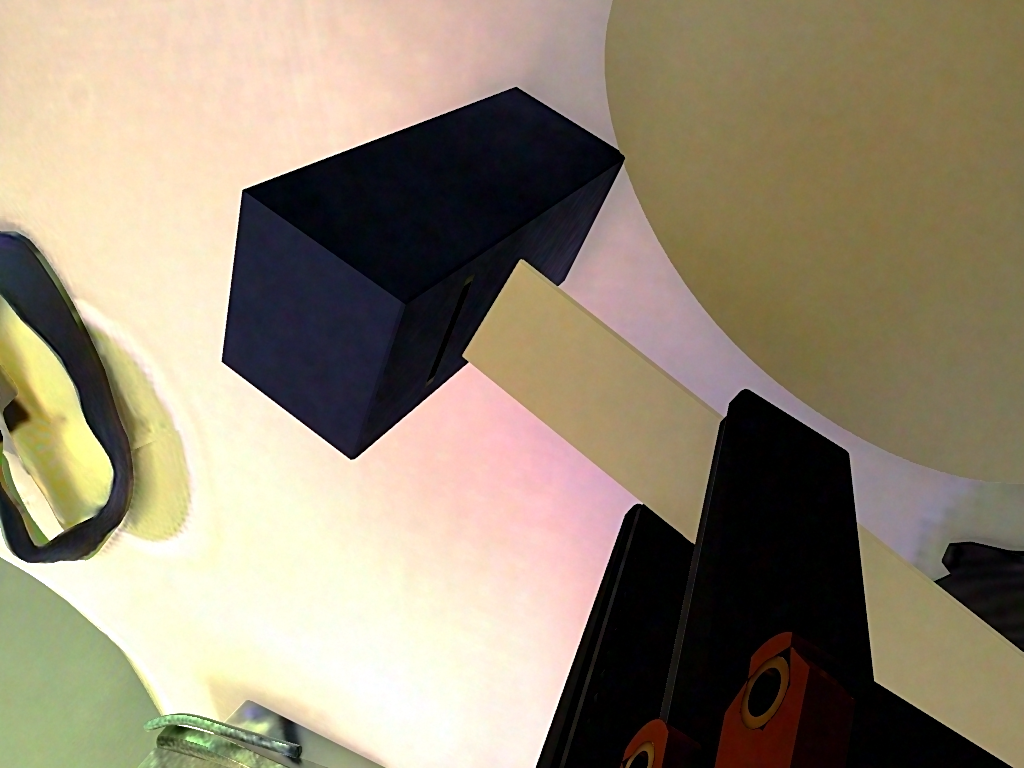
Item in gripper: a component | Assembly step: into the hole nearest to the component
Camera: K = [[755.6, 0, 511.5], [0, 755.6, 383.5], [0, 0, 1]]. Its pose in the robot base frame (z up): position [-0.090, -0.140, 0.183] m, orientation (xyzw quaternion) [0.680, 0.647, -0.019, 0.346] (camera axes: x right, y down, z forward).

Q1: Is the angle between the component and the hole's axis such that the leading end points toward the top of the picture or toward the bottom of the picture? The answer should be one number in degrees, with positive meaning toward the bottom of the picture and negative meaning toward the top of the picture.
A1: -4
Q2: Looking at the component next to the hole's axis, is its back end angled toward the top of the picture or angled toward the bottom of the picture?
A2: down
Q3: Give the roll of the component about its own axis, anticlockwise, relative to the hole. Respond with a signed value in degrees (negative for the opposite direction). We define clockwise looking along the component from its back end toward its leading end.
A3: -6
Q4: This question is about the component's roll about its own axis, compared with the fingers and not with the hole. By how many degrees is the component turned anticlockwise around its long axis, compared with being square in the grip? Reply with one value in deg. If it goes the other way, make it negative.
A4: -3
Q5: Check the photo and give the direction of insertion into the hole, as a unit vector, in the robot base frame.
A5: [-0.57, -0.82, 0.00]
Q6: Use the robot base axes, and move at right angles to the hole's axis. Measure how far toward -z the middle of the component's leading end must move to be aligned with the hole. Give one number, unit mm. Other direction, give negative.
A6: -2
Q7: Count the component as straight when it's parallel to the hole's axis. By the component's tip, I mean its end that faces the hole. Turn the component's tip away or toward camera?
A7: away
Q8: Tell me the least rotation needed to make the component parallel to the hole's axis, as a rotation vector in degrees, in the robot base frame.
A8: [0, 0, 5]
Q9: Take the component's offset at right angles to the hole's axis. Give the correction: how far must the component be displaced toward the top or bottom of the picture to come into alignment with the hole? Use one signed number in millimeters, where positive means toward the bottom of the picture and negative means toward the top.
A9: +9 mm
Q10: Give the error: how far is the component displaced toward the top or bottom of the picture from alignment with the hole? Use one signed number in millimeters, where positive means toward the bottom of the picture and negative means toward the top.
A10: -9 mm
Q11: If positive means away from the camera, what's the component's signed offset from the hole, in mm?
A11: -4 mm
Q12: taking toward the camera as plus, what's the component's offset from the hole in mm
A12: +4 mm
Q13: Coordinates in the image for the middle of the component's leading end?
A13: (490, 309)
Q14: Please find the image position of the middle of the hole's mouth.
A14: (448, 333)
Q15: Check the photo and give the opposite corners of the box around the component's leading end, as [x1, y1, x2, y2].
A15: [461, 258, 522, 355]
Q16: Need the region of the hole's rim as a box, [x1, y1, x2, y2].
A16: [426, 280, 472, 382]
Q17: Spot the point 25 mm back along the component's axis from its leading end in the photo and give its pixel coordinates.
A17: (593, 392)
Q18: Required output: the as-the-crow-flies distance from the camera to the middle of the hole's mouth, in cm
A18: 15.0 cm
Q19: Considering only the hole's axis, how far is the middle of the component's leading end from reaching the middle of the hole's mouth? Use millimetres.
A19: 5 mm
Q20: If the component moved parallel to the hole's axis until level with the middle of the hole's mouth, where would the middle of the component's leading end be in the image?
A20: (468, 294)
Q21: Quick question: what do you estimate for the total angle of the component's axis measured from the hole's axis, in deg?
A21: 5°
